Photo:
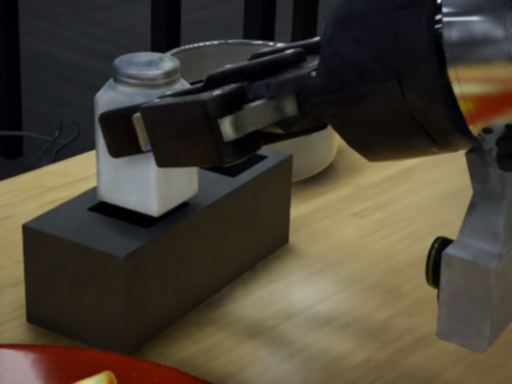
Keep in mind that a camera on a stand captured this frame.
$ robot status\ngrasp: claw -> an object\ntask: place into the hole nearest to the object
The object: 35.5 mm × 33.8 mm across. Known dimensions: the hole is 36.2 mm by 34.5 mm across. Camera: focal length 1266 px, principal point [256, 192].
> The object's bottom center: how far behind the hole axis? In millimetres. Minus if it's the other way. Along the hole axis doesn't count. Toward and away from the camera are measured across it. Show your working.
Bottom at [147, 196], hole at [138, 206]
Gap along the axis ≈ 4.6 mm
Pushed straight in, it lands at [147, 205]
Its miss has a component of 1.3 px away from the viewer
Scale that way ≈ 0.88 px/mm
Offset = 1.3 / 0.88 = 1.5 mm
So: 1.5

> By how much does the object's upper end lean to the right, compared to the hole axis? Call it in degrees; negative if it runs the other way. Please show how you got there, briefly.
Bottom at [147, 196]
50 mm back along its center line: [146, 96]
If it were straight, that would be at [147, 96]
The difference has a component of 0.7 px to the left
At about 2.19 px/mm, that's 0.7 / 2.19 = 0.3 mm
Its upper end leans asin(0.3 / 50) = 0° that way
So: 0
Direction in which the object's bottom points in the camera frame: [-0.03, 0.91, 0.41]
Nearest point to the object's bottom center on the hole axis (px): [138, 197]
